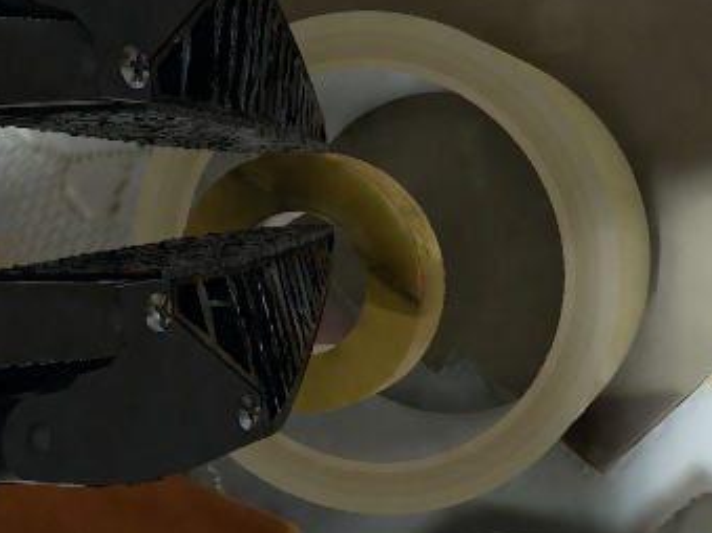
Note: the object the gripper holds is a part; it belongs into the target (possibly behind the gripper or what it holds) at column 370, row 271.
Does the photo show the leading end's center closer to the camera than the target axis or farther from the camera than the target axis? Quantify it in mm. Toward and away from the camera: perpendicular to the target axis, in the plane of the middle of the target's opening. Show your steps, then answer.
Leading end at (327, 278), target at (370, 271)
Gap along the axis ≈ 4.1 mm
Pushed straight in, it lands at (336, 276)
Its miss has a component of 34.8 px farther from the camera
Scale that way ≈ 4.96 px/mm
Offset = 34.8 / 4.96 = 7.0 mm
So: farther, 7.0 mm
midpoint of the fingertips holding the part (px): (306, 189)
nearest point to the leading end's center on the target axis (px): (362, 273)
